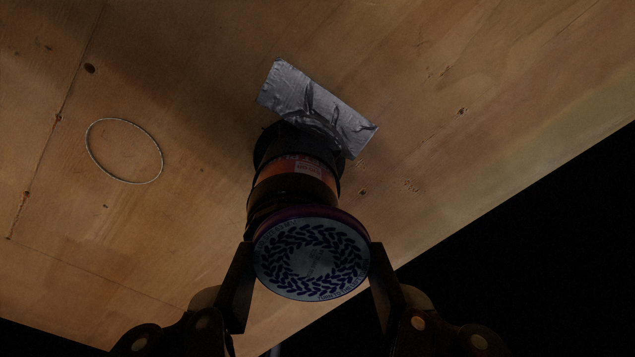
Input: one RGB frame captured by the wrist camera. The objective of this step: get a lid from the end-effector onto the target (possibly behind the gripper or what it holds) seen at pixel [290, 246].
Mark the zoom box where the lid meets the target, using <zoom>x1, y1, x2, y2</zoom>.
<zoom>190, 117, 430, 357</zoom>
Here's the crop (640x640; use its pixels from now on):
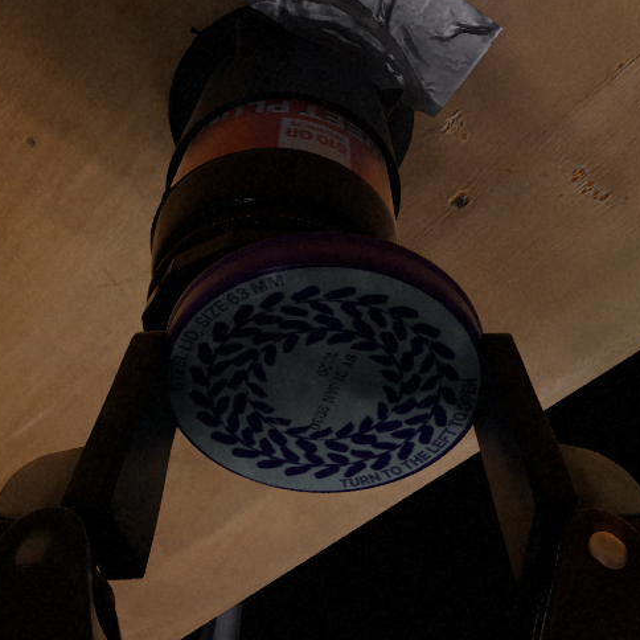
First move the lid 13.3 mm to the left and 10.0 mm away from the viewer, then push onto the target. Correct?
Yes. It's already straight, so go ahead.
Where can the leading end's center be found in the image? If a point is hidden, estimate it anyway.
(325, 361)
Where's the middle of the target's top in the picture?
(267, 344)
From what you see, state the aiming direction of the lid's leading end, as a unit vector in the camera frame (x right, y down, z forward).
[-0.01, -0.46, 0.89]
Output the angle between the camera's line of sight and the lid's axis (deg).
46.1°
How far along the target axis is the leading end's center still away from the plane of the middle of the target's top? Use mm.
13.9 mm
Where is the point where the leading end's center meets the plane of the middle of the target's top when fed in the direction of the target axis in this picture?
(325, 315)
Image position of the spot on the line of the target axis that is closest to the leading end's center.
(261, 391)
